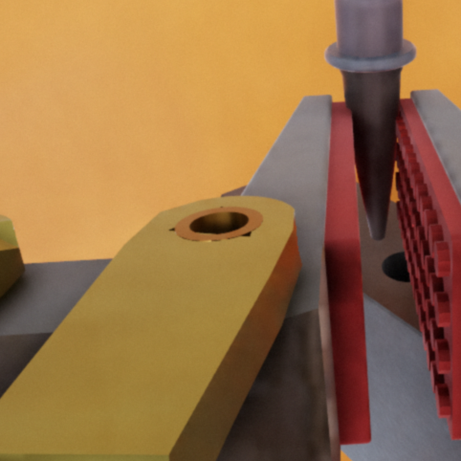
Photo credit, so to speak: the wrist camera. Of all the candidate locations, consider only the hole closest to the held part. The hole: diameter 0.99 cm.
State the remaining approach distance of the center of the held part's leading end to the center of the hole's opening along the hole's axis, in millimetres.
8.7 mm
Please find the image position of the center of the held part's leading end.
[378, 238]
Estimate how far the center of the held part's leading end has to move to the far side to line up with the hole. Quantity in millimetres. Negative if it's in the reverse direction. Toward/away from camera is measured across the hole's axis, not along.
4.0
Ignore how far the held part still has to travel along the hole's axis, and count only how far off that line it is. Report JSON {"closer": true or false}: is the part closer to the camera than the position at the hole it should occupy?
{"closer": true}
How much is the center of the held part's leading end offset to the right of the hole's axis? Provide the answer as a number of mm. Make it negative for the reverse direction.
-5.4
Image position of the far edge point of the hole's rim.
[407, 251]
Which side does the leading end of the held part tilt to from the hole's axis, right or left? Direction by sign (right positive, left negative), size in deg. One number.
1
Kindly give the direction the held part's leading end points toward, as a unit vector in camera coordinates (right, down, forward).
[0.04, 0.86, 0.51]
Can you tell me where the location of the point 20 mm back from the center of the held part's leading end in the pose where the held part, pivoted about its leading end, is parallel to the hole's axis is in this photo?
[375, 131]
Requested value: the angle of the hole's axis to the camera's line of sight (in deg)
55°
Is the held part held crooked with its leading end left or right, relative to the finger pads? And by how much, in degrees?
0°
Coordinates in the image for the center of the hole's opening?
[408, 266]
